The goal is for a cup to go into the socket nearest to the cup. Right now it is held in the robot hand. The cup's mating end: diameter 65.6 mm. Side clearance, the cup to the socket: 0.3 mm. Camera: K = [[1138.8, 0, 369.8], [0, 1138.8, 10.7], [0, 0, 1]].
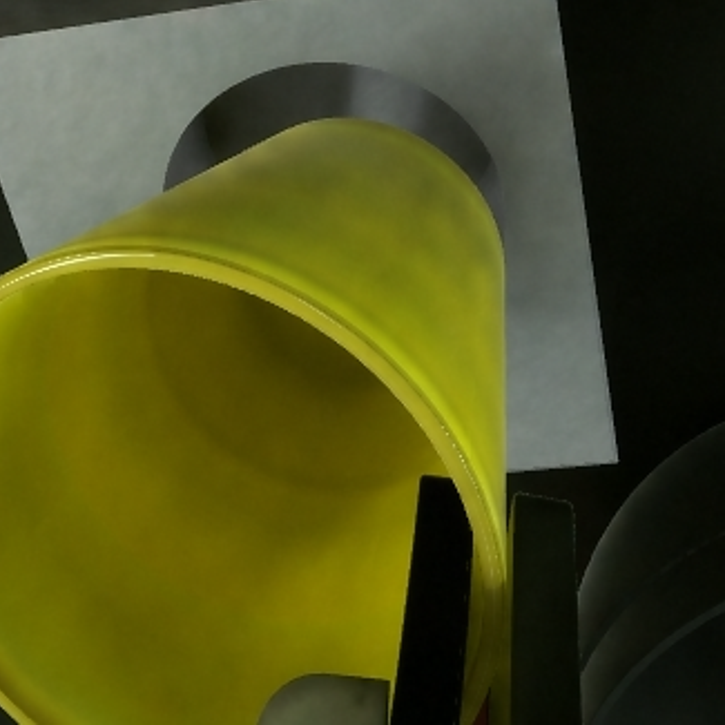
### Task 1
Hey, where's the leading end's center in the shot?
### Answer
(359, 254)
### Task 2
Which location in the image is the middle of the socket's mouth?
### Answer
(333, 216)
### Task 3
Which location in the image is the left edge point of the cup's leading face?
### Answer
(223, 219)
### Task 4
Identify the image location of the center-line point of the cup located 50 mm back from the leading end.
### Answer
(268, 402)
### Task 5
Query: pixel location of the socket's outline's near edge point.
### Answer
(354, 64)
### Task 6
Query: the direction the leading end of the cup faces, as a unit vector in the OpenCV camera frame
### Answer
[0.25, -0.23, 0.94]
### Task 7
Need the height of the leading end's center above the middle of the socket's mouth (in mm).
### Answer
8.1 mm
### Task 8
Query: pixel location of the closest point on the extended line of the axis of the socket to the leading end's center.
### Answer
(328, 241)
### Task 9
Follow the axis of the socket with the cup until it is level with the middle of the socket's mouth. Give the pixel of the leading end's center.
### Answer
(362, 229)
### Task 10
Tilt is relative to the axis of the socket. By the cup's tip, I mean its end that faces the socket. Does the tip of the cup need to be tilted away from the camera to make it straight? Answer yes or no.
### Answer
no
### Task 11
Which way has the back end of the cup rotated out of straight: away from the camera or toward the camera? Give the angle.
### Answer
Toward the camera, 8°
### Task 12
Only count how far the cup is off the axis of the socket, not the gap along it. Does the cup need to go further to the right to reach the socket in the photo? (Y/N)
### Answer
N
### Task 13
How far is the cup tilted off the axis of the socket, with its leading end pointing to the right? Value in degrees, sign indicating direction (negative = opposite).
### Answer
12
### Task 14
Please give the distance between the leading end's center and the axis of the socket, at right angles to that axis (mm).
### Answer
6.3 mm
